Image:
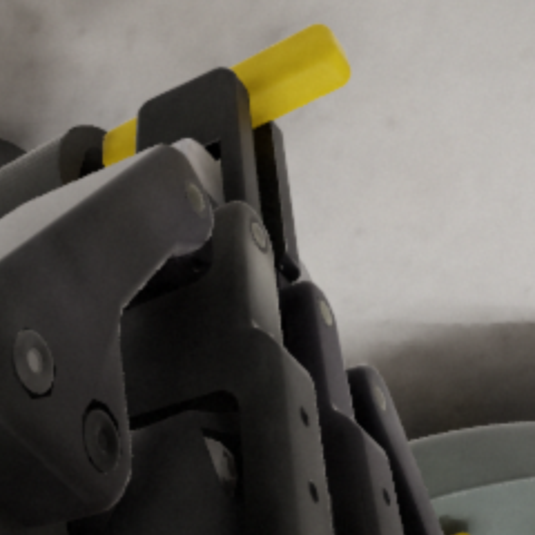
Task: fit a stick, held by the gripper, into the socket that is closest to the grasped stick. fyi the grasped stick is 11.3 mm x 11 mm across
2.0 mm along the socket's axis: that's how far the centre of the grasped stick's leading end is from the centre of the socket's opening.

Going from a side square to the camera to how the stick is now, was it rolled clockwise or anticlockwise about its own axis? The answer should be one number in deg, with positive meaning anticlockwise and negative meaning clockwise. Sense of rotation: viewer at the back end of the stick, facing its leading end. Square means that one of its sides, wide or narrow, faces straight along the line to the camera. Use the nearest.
35
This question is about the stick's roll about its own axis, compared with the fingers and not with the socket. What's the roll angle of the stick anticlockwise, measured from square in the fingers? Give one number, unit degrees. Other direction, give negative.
-3
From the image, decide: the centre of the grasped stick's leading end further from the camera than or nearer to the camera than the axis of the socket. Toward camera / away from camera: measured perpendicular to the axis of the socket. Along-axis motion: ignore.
further
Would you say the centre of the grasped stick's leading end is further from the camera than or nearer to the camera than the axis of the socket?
further
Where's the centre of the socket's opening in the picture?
(104, 181)
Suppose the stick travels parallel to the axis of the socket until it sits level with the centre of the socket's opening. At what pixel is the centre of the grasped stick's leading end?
(105, 167)
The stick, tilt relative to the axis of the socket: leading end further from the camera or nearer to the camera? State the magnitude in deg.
nearer, 14 degrees
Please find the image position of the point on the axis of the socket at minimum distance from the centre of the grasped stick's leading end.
(111, 178)
